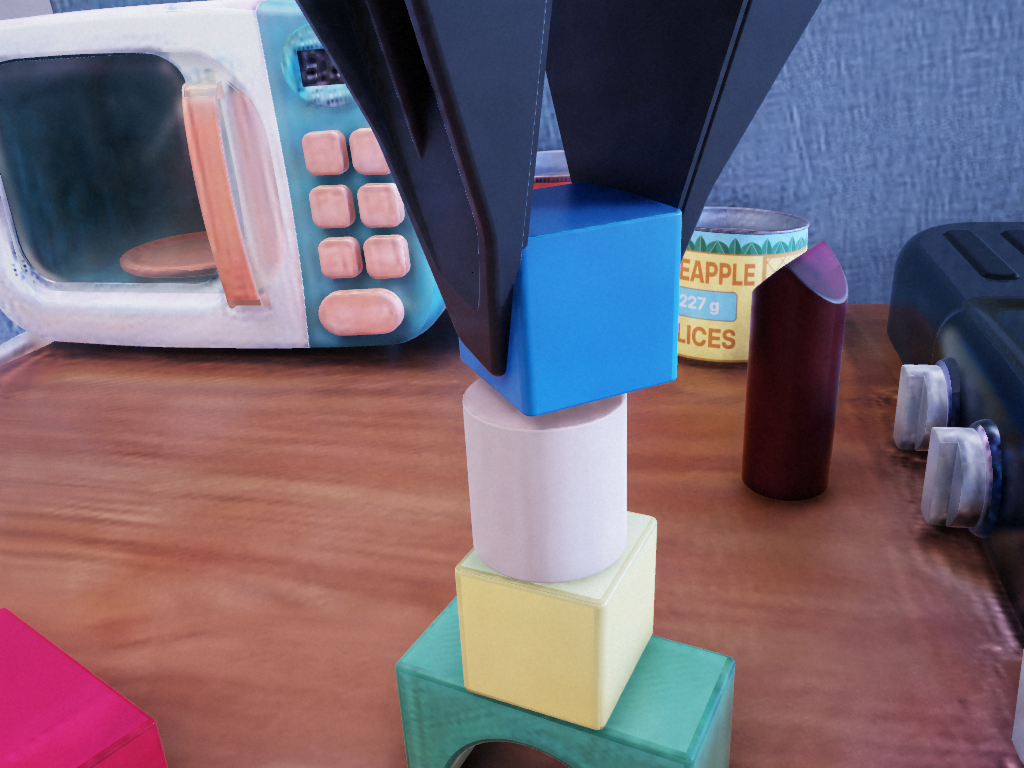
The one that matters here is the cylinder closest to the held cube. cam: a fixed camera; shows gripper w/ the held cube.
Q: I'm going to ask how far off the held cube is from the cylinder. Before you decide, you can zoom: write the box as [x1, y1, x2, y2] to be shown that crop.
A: [410, 180, 820, 590]
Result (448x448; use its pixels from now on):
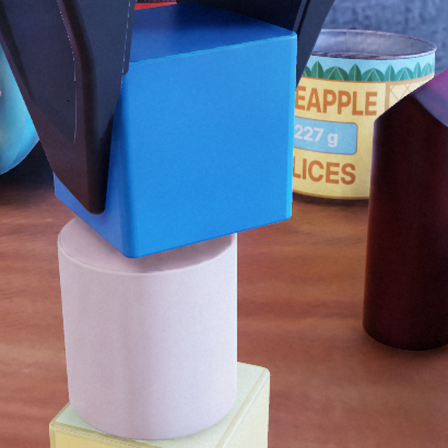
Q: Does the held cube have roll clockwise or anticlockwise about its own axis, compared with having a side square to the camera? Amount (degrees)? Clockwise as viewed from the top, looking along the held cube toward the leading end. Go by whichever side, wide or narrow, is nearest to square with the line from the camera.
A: Anticlockwise, 27.4 deg
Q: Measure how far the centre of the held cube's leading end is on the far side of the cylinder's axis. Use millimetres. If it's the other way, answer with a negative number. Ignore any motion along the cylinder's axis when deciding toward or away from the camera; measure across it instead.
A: +3.3
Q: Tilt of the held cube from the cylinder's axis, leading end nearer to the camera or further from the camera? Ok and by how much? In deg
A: Further, 0.8 deg
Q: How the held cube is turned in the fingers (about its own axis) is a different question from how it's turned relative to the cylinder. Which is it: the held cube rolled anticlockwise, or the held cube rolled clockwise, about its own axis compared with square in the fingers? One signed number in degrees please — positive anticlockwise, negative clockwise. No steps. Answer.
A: -8.6
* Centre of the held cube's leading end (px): (169, 206)
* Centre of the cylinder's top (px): (146, 232)
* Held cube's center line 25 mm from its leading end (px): (165, 54)
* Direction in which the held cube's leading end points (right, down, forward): [0.05, 0.91, 0.41]
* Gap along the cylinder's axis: 3.0 mm
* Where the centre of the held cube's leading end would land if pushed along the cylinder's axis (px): (170, 223)
